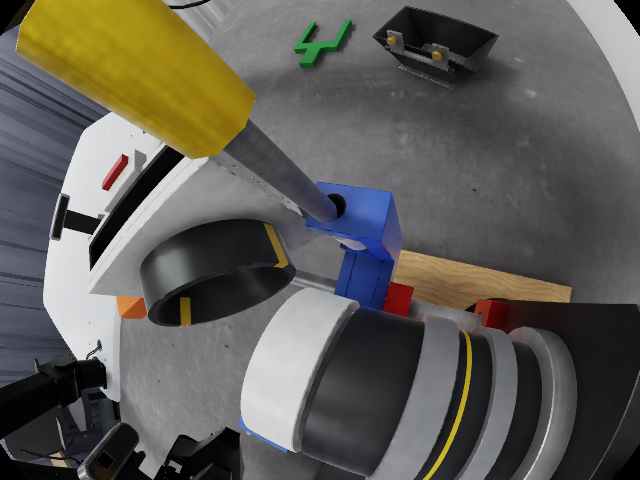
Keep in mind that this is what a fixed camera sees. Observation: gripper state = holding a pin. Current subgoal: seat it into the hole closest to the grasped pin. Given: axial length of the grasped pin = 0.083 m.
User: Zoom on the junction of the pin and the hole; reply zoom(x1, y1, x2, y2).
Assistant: zoom(270, 180, 370, 280)
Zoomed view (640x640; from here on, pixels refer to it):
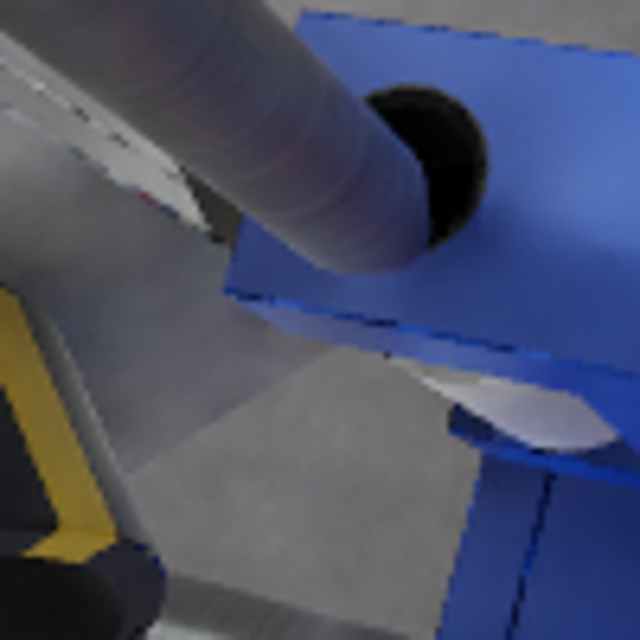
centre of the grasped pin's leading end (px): [392, 234]
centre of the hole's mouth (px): [400, 170]
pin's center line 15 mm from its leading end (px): [266, 123]
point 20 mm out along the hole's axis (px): [253, 18]
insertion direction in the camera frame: [0.34, 0.19, 0.92]
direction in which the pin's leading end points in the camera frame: [0.38, 0.23, 0.89]
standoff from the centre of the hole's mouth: 1.2 mm
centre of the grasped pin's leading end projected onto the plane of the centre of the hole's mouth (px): [399, 241]
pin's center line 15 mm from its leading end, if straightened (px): [284, 136]
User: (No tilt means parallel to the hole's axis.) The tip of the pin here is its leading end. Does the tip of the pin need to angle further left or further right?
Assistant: Further left
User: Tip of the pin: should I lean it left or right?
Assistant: Left.
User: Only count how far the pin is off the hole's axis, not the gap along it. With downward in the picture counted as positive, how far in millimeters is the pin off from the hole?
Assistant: +3.7 mm
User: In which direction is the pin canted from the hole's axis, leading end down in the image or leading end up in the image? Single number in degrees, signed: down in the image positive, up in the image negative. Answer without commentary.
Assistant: 3
